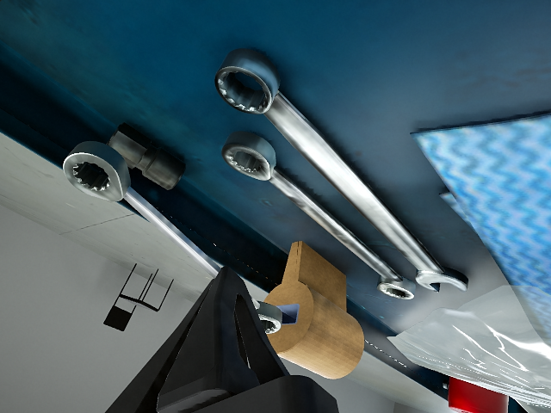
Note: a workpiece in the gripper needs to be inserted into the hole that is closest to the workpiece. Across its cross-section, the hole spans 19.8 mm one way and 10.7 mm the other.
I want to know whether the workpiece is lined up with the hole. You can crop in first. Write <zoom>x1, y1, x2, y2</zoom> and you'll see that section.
<zoom>240, 290, 340, 390</zoom>
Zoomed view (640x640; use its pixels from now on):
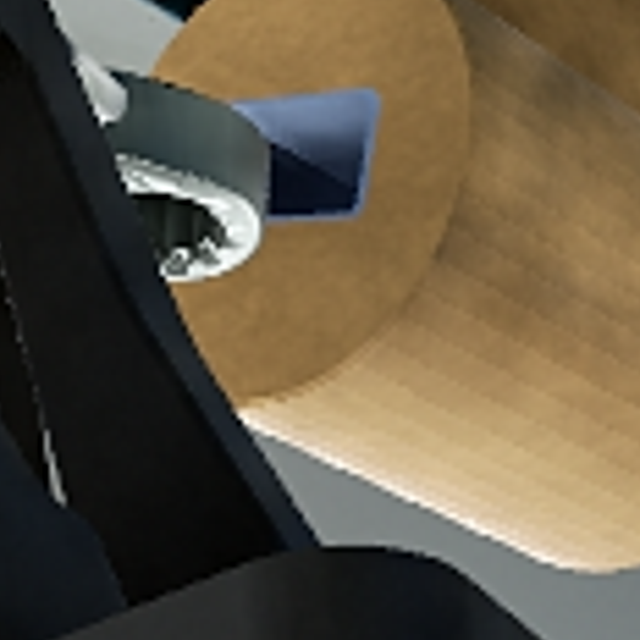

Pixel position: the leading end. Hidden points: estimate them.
(218, 234)

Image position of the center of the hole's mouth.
(278, 158)

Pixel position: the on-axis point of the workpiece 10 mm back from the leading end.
(150, 175)

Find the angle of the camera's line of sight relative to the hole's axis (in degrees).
45

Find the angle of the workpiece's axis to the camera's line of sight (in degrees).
44

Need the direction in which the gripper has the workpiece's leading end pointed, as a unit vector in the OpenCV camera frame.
[0.54, 0.65, 0.54]

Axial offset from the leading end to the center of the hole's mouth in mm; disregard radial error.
13 mm

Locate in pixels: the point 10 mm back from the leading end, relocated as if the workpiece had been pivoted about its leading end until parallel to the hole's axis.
(138, 192)

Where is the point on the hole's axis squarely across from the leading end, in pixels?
(186, 105)

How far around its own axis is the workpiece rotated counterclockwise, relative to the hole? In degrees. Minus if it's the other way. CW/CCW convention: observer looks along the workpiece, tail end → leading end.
14

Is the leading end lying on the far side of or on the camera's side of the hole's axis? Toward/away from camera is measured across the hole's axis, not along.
camera's side

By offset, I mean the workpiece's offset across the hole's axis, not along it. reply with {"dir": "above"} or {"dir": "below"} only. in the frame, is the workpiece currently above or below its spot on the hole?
{"dir": "below"}

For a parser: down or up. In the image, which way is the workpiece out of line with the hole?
down

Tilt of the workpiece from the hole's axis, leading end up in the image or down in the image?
down
